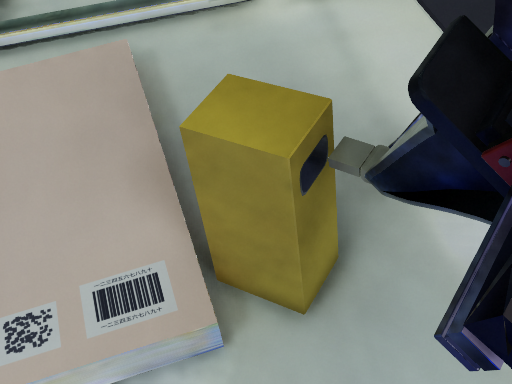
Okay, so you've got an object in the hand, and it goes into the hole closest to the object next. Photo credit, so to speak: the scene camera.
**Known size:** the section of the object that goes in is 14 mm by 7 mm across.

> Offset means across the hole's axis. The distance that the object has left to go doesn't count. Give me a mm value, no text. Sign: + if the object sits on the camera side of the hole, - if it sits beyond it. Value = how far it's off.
-5.1
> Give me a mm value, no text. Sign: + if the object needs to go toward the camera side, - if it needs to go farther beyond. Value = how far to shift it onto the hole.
5.1
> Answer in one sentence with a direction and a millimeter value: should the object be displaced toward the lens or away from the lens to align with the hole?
It should be displaced 5.1 mm toward the lens.
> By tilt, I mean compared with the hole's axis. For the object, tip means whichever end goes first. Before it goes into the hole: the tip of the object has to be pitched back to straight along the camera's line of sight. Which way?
Toward the lens
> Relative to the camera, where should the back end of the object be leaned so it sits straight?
Away from the camera
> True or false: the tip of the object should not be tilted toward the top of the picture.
True
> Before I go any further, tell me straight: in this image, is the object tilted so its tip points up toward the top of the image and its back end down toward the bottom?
Yes
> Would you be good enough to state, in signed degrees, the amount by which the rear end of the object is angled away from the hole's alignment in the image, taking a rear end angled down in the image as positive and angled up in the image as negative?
+3°
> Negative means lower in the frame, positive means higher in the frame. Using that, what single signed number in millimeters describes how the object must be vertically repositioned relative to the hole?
-6.6 mm
